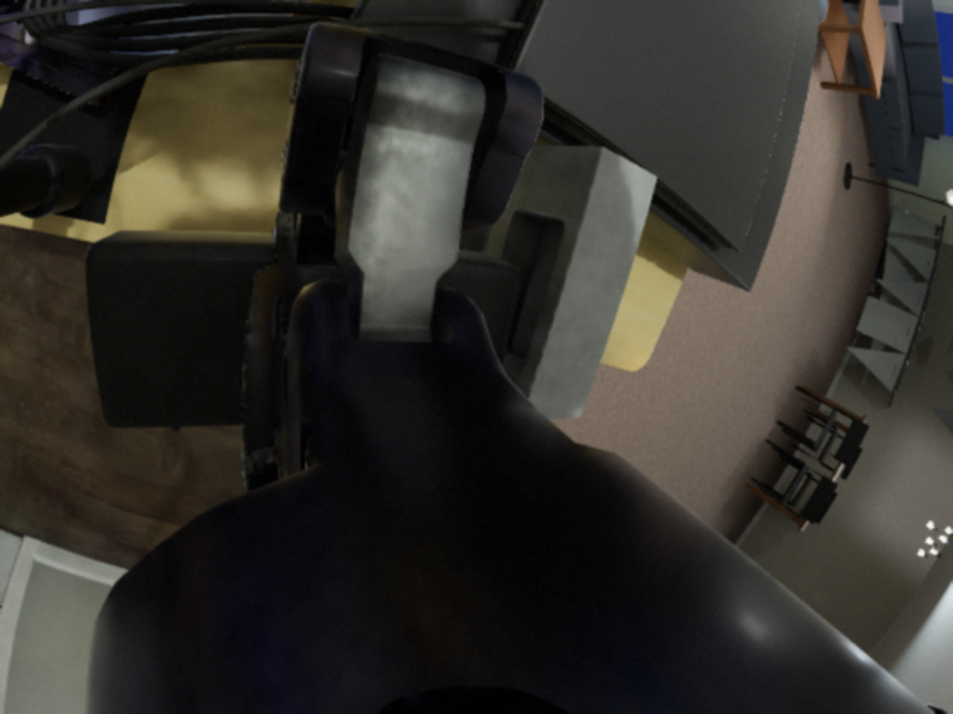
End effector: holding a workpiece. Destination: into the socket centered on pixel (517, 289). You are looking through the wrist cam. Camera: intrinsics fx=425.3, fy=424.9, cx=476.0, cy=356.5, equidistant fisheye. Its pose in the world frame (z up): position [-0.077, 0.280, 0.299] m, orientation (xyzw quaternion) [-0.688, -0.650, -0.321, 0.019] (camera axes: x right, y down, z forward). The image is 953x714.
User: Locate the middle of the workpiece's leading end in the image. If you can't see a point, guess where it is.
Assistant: (491, 330)
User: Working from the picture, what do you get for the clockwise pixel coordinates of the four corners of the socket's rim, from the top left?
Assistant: (514, 206), (567, 218), (519, 382), (476, 347)
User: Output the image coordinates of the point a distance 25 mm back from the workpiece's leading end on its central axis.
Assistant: (441, 329)
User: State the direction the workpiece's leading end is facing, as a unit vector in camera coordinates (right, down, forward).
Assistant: [0.86, -0.01, 0.51]
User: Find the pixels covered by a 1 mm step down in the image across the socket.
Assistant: 2.3
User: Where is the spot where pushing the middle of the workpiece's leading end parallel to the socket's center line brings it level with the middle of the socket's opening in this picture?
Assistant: (496, 331)
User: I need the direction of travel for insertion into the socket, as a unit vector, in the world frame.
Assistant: [0.22, 0.98, 0.00]
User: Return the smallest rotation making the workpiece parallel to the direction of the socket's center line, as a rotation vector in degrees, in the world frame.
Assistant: [0, 0, -4]
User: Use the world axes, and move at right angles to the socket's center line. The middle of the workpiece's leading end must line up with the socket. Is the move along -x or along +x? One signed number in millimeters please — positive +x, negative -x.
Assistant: -21
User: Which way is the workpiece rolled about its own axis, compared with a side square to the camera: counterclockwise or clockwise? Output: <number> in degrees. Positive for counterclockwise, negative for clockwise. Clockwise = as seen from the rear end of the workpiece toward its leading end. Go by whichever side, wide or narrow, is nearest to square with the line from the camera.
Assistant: -19
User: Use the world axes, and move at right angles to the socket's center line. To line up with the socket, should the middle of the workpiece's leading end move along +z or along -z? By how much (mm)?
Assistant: 6 mm +z
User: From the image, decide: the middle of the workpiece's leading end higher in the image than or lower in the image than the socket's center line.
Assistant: lower
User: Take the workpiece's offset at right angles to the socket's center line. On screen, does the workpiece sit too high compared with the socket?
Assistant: No
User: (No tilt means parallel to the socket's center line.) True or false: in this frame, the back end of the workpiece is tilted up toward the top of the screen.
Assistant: False
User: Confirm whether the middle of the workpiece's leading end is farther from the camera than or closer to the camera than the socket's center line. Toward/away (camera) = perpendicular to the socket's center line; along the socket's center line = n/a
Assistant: farther
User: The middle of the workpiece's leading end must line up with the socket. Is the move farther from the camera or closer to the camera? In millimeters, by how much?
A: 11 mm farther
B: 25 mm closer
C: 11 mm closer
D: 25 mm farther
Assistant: C
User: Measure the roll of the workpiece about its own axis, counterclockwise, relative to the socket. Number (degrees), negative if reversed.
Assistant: 0
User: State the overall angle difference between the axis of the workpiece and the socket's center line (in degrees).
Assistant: 4
